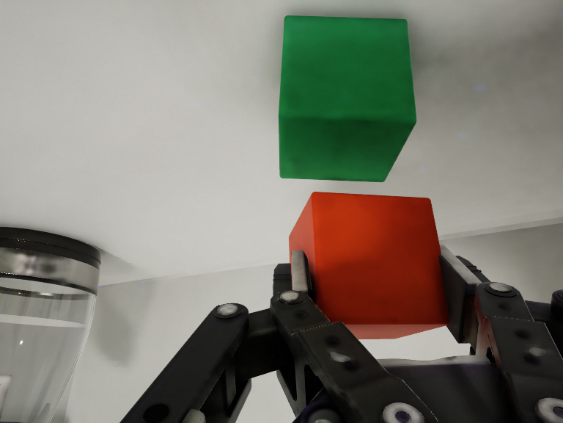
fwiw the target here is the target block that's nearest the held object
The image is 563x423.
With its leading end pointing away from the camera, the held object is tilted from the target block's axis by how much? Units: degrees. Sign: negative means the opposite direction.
+1.5
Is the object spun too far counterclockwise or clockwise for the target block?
Clockwise
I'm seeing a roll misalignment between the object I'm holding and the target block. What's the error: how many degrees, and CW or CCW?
9.9° CW
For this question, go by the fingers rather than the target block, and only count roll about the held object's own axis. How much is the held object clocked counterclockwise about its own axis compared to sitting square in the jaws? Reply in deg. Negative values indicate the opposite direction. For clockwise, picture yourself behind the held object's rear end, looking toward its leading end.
-12.5
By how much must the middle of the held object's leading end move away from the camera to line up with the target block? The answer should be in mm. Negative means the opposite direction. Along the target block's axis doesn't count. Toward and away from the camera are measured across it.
-23.9
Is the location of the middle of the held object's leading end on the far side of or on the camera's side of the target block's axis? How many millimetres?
Far side, 23.9 mm
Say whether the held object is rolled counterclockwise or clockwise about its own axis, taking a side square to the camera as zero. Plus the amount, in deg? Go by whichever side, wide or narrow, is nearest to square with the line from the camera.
Clockwise, 21.4°
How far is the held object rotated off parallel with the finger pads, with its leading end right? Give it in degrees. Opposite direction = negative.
-0.1
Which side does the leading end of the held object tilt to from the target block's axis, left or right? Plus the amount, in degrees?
Left, 4.5°
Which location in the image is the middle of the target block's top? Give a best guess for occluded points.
[338, 154]
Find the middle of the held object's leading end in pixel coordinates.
[352, 217]
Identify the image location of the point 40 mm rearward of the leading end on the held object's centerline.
[362, 308]
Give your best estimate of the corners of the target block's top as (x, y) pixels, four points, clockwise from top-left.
[277, 116], [418, 122], [384, 183], [279, 179]
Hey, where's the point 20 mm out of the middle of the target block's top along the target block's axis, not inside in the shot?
[339, 199]
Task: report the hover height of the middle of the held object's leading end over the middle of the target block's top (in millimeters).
18.7 mm
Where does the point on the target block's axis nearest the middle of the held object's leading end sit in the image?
[339, 196]
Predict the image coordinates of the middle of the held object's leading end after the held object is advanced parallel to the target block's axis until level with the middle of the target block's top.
[351, 180]
